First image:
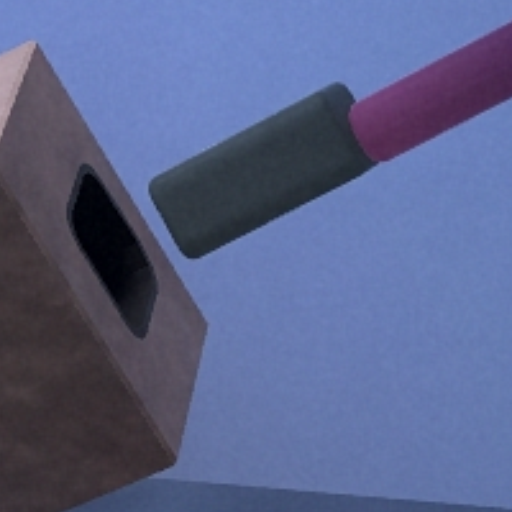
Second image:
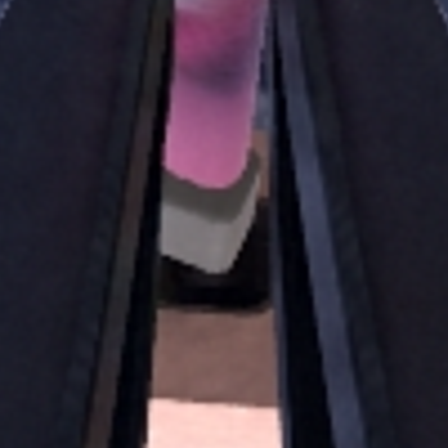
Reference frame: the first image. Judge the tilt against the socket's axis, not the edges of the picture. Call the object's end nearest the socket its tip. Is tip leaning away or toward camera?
away
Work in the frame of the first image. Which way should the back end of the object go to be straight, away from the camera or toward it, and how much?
Away from the camera, 5 degrees.
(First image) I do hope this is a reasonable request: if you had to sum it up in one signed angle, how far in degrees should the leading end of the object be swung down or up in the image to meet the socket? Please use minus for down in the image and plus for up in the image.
+3°
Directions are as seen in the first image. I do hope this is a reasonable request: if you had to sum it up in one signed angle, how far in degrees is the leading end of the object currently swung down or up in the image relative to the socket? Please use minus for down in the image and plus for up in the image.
-3°
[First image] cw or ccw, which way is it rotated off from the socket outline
cw
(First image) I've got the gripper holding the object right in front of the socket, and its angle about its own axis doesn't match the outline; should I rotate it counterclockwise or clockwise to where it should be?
Rotate it 18° counterclockwise.
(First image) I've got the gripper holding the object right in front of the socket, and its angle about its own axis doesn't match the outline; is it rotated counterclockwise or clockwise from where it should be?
It's rotated 18° clockwise from where it should be.
